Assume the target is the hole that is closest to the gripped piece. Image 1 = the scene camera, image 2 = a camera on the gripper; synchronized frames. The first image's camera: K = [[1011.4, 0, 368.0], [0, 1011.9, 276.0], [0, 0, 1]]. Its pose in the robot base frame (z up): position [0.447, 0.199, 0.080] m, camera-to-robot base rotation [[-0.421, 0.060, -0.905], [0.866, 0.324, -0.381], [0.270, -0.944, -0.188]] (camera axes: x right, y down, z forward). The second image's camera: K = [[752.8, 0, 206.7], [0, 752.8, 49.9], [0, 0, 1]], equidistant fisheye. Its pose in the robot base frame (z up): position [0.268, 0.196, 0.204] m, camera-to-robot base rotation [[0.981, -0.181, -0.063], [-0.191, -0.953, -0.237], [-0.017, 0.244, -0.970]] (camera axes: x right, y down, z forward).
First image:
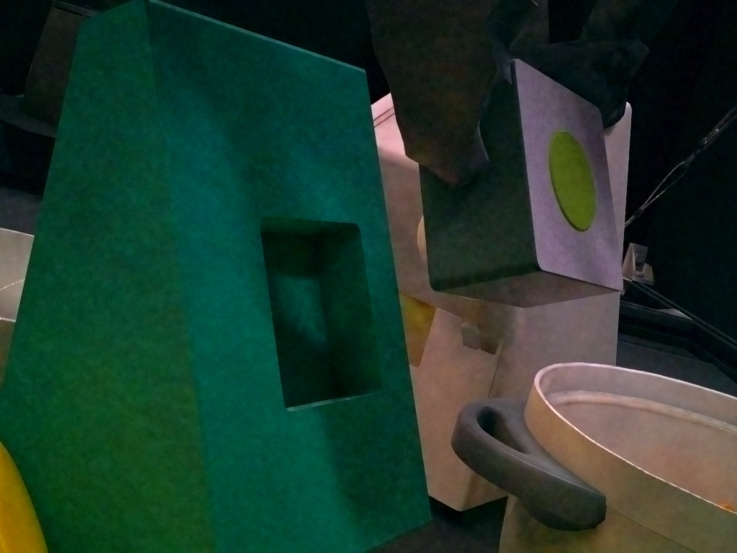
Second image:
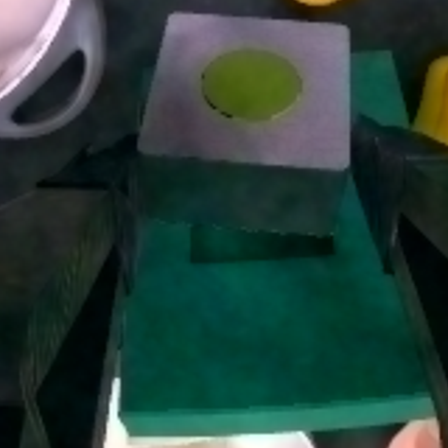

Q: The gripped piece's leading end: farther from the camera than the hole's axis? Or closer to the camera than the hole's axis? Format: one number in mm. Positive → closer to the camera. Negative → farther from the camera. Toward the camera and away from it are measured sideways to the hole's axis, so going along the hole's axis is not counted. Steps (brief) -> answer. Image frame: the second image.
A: The second image: leading end at [248, 155], hole at [258, 196]
The first image: leading end at [470, 206], hole at [325, 310]
Let g be the gap along the axis, d the offset away from the second image's camera, and s the offset to the right in the second image
s ≈ -1.7 mm
In the second image it looks 8.6 mm out along the axis: 0.59 g + 0.81 d + 0.01 s = 8.6
In the first image it looks 30.8 mm out along the axis: 0.84 g - 0.03 d - 0.54 s = 30.8
Solving: g = 35.0 mm, d = -14.9 mm
Final answer: 14.9
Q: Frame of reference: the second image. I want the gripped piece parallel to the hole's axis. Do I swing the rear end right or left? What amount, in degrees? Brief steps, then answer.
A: Leading end at [248, 155]
20 mm back along its center line: [251, 87]
If it were straight, that would be at [243, 87]
The difference has a component of 7.9 px right
At about 5.41 px/mm, that's 7.9 / 5.41 = 1.5 mm
Its rear end leans asin(1.5 / 20) = 4° that way, so its leading end points left
Final answer: Left, 4°
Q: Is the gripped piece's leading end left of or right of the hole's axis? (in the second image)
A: Left
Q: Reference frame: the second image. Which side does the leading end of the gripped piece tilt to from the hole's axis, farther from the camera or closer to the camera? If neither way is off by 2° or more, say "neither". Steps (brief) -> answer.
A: If it were straight, the gripped piece would be seen about 39° from end-on
It's seen about 39° from end-on
Its rear end leans 39 - 39 = 0°
Final answer: neither
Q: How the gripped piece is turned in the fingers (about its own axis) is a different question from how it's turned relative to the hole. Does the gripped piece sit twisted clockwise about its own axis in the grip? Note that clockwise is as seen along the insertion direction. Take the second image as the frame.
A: Yes
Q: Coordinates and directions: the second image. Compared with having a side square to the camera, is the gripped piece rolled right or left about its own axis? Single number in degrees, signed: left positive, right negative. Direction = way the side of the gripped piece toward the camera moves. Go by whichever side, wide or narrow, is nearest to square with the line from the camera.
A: 3
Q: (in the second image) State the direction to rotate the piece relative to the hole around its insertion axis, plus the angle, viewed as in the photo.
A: counterclockwise, 8°
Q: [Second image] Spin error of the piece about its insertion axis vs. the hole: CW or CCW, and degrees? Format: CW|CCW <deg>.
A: CW 8
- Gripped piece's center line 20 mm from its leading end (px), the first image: [566, 182]
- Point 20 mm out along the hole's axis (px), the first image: [409, 295]
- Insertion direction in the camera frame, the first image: [-0.85, 0.16, 0.50]
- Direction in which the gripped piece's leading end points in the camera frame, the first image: [-0.81, 0.18, 0.56]
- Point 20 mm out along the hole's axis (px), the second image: [255, 146]
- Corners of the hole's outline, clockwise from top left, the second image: [186, 144], [324, 135], [341, 254], [184, 264]
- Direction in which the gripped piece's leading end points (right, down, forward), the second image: [0.02, 0.73, 0.69]
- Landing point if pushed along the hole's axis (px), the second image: [255, 246]
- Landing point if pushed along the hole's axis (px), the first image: [319, 239]
